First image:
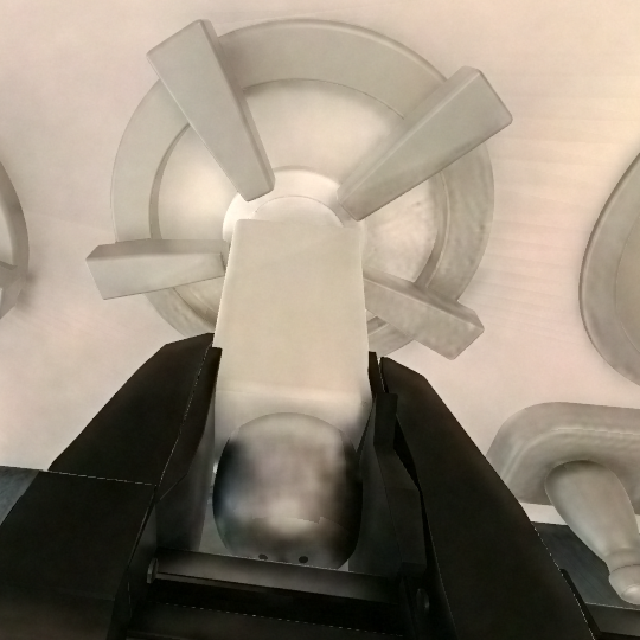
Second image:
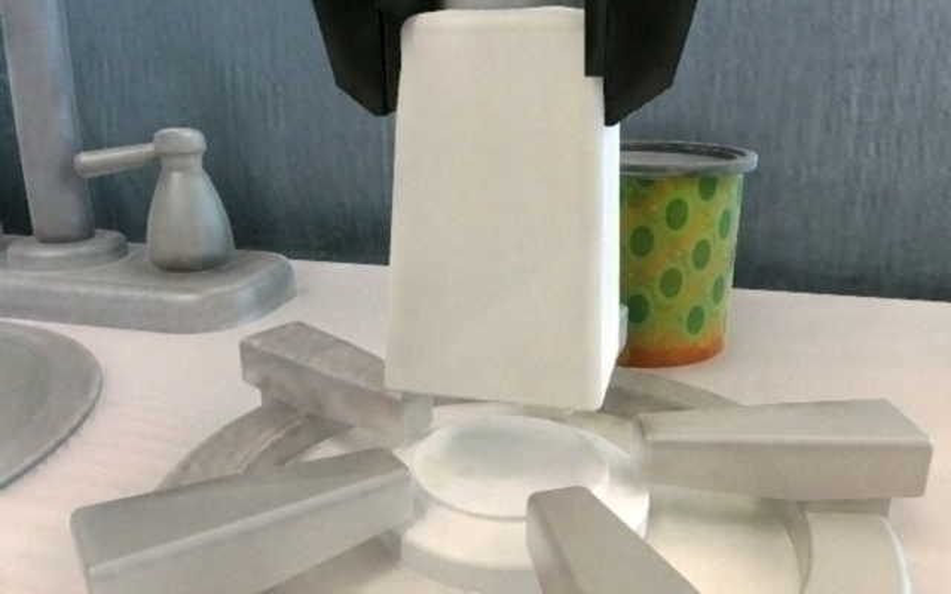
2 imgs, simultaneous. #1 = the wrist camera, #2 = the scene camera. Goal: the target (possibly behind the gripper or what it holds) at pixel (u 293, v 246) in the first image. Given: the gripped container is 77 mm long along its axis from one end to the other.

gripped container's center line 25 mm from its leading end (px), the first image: (288, 330)
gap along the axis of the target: 18.2 mm
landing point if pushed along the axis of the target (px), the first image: (293, 245)
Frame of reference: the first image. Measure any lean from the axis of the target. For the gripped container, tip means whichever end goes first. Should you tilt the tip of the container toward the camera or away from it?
away
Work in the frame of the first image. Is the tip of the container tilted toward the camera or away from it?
toward
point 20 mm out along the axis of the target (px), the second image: (511, 356)
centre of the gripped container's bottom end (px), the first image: (291, 273)
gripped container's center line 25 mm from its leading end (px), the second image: (513, 224)
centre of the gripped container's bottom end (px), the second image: (510, 367)
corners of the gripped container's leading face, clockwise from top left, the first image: (234, 217), (360, 227), (340, 321), (234, 311)
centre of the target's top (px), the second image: (509, 458)
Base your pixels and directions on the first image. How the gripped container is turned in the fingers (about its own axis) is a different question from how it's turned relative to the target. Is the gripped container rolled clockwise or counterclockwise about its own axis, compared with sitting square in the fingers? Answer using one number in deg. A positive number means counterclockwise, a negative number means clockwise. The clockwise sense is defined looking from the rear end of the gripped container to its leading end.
1
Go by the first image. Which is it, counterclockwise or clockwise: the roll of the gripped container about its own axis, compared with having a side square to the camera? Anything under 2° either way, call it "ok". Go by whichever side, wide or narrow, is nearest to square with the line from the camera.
clockwise
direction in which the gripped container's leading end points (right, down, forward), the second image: [-0.01, 0.97, 0.24]
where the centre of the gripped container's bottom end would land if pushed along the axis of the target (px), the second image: (509, 460)
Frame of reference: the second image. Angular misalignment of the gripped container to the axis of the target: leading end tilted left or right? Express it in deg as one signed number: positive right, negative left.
0
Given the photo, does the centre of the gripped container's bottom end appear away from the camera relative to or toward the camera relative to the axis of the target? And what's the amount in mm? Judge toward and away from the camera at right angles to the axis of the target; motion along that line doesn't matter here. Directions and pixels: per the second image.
toward, 0.6 mm
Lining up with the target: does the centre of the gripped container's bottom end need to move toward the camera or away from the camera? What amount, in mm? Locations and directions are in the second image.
away, 0.6 mm
